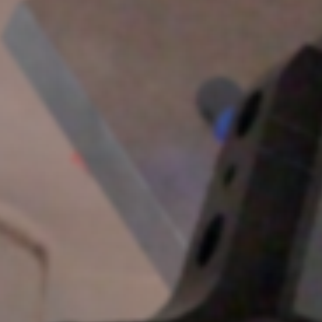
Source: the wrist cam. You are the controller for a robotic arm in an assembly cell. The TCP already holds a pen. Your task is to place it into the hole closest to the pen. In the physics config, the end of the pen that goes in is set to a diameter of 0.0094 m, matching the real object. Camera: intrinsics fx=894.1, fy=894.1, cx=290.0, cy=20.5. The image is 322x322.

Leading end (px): [216, 133]
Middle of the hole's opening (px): [222, 103]
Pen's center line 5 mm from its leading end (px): [223, 131]
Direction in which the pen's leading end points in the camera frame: [-0.39, 0.18, 0.90]
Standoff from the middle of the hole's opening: 3 mm
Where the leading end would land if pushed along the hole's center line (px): [210, 137]

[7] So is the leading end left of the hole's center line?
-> Yes

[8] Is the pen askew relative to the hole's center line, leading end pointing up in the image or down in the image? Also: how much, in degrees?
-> Unclear from this view: probably between 31° up and 1° up. I'd look again from closer, or from another side.

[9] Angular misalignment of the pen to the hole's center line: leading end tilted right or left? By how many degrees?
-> Unclear from this view: probably between 13° left and 17° right. I'd look again from closer, or from another side.

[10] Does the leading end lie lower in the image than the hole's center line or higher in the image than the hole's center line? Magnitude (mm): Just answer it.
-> 8 mm lower
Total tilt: 11°
